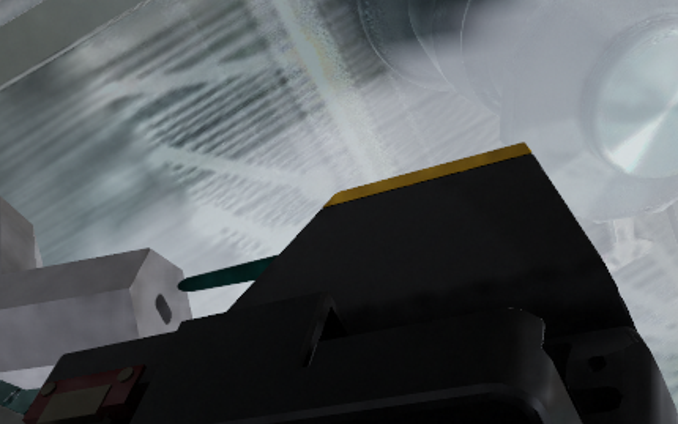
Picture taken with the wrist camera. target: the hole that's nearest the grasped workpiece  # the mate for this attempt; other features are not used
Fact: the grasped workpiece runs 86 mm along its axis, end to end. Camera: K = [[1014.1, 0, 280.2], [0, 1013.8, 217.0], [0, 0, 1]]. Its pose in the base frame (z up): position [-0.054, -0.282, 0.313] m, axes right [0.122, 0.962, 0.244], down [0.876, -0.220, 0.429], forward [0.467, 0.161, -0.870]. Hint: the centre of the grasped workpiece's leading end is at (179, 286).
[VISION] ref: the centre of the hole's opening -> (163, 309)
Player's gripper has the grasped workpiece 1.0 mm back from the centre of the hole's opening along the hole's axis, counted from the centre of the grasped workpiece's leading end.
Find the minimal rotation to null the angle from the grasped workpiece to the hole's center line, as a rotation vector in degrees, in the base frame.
[-6, 2, -6]
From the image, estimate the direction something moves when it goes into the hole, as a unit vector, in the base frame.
[0.22, -0.84, -0.49]
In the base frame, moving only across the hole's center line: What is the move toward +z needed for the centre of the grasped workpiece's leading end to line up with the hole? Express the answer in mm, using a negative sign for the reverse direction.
7.1
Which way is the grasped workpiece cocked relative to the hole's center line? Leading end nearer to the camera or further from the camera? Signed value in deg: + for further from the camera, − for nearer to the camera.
9
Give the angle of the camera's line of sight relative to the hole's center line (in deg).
59°
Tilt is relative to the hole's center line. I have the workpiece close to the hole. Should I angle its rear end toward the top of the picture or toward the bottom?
Bottom
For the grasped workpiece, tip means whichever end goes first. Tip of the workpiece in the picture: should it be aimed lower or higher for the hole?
higher
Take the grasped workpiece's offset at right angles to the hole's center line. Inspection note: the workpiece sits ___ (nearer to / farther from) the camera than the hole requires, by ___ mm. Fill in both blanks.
Farther from, 6.9 mm
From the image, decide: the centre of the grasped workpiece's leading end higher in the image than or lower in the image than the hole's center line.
higher
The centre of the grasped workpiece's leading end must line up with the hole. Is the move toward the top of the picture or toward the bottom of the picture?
down
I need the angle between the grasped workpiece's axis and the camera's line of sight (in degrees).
52°
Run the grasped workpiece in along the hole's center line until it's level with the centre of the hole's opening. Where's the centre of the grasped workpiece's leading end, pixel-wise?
(176, 287)
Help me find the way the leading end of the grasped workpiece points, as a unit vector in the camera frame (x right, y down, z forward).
[-0.82, 0.21, 0.53]
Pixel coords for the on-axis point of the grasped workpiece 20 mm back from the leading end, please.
(250, 271)
